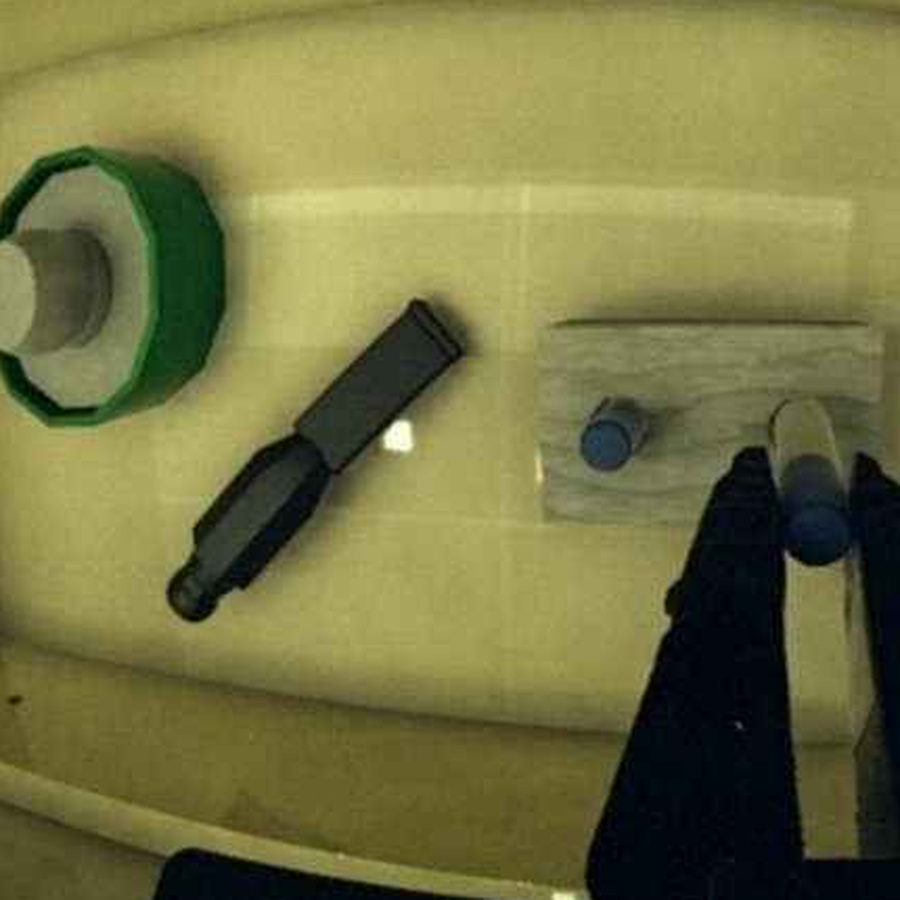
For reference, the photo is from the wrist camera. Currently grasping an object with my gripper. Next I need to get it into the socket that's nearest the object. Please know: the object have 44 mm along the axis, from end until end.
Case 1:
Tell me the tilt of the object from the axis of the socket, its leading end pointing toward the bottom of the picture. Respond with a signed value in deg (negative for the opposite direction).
-7
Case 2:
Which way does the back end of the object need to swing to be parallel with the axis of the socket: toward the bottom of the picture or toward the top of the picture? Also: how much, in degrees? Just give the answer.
Up, 7°
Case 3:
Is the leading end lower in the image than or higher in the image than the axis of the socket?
Higher
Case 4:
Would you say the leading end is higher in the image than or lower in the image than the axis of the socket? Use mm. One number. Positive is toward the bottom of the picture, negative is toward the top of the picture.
-3
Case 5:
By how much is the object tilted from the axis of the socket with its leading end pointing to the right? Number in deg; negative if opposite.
1
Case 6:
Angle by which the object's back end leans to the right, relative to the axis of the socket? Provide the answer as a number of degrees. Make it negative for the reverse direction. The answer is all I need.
-1
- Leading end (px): (801, 423)
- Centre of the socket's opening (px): (797, 428)
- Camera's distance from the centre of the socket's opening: 14.9 cm
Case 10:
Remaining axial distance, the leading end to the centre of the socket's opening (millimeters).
Can't tell exactly from nearly end-on: probably 7 to 23 mm. A look from the side would help.
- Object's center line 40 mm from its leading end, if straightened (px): (826, 483)
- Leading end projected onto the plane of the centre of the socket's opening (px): (797, 412)
